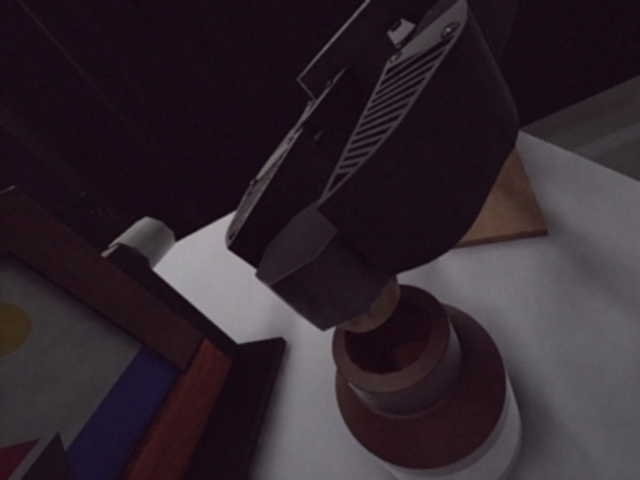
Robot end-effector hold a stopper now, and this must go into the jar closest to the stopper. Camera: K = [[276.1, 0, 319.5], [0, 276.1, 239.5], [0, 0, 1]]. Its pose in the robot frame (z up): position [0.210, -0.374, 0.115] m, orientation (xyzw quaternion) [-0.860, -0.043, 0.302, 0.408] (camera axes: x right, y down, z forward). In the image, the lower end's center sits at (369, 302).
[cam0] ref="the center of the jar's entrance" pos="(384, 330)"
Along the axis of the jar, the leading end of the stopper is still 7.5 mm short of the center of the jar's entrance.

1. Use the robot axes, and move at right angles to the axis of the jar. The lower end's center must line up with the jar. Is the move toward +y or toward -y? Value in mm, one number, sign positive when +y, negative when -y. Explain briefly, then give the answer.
Move to the right ≈ -0.7 mm, along [0.79, 0.61, 0.00]
Move away from the viewer ≈ -4.4 mm, along [-0.61, 0.79, 0.00]
y: -0.7 × 0.61 + -4.4 × 0.79 = -3.9 mm
Answer: -3.9
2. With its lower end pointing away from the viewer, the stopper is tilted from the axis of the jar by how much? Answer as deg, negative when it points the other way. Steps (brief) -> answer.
Lower end at (369, 302)
20 mm back along its center line: (325, 256)
If it were straight, that would be at (337, 252)
The difference has a component of 4.6 px away from the viewer
At about 2.16 px/mm, that's 4.6 / 2.16 = 2.1 mm
Its upper end leans asin(2.1 / 20) = 6° that way, so its lower end points toward the viewer
Answer: -6
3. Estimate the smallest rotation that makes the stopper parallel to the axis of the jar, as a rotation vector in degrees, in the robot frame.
[-1, 11, 0]
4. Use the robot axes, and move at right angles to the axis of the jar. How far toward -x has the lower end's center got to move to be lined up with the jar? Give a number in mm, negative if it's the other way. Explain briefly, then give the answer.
Move to the right ≈ -0.7 mm, along [0.79, 0.61, 0.00]
Move away from the viewer ≈ -4.4 mm, along [-0.61, 0.79, 0.00]
x: -0.7 × 0.79 + -4.4 × -0.61 = 2.1 mm
Answer: -2.1
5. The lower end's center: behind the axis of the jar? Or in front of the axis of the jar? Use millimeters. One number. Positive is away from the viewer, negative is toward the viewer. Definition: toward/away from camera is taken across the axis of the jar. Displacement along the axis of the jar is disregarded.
4.4
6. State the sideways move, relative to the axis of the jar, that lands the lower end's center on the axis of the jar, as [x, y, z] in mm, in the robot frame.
[2.2, -3.9, 0.0]
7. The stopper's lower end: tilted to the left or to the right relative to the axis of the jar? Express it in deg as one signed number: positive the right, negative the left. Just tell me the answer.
9
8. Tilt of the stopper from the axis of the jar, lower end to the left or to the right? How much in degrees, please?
right, 9°
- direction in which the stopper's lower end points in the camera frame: [0.63, 0.68, 0.38]
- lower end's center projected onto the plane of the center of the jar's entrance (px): (379, 318)
